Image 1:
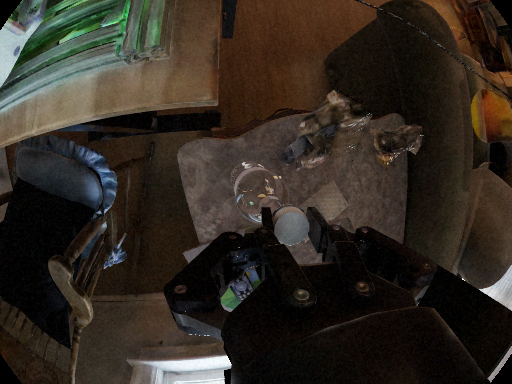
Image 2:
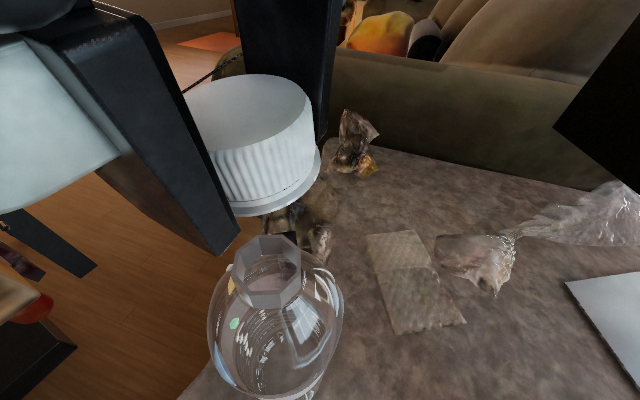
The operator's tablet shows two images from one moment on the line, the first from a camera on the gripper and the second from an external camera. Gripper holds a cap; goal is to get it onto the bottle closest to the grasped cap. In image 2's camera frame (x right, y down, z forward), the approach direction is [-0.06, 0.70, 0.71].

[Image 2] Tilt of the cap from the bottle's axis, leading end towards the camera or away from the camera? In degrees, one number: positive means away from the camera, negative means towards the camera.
3.8
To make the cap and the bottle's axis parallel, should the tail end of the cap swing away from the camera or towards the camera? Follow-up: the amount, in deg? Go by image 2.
away, 3.8°
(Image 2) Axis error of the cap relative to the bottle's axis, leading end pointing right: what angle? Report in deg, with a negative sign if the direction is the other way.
7.9
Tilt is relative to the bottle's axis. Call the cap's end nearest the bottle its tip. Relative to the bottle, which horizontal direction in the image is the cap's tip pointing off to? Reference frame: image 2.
Right
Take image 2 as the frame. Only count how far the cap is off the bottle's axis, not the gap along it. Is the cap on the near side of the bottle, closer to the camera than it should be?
No
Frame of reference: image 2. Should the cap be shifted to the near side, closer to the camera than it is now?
Yes
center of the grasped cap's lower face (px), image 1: (288, 222)
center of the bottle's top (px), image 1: (272, 210)
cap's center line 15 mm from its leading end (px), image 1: (291, 228)
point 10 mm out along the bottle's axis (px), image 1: (274, 213)
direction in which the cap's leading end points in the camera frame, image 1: [-0.02, -0.19, 0.98]
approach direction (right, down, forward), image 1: [-0.16, -0.23, 0.96]
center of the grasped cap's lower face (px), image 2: (257, 165)
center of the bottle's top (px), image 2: (267, 261)
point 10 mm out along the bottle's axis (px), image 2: (264, 245)
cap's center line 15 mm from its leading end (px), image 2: (237, 108)
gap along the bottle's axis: 37.4 mm
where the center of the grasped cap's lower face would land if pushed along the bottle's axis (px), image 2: (271, 249)
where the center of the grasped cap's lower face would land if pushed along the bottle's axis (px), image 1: (276, 208)
